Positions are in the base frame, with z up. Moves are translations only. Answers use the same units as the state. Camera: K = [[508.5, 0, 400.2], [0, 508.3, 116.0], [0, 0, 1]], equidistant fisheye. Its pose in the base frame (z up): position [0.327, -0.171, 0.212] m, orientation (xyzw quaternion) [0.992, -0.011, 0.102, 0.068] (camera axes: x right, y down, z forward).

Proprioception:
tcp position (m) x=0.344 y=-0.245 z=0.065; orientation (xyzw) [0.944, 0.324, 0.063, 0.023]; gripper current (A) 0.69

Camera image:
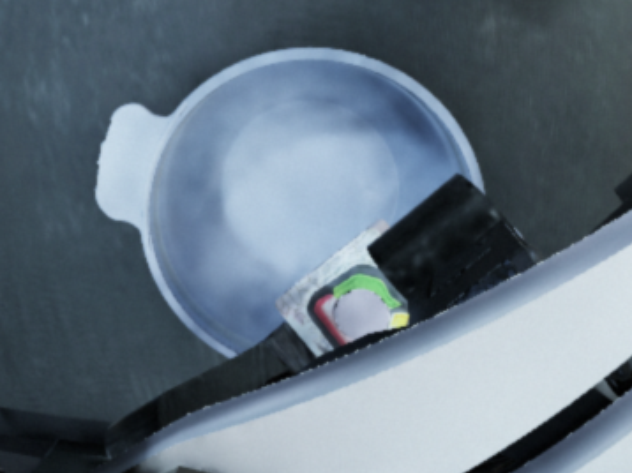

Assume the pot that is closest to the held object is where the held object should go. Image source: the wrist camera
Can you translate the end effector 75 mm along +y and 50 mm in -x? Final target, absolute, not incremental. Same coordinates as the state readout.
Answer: x=0.294 y=-0.170 z=0.065
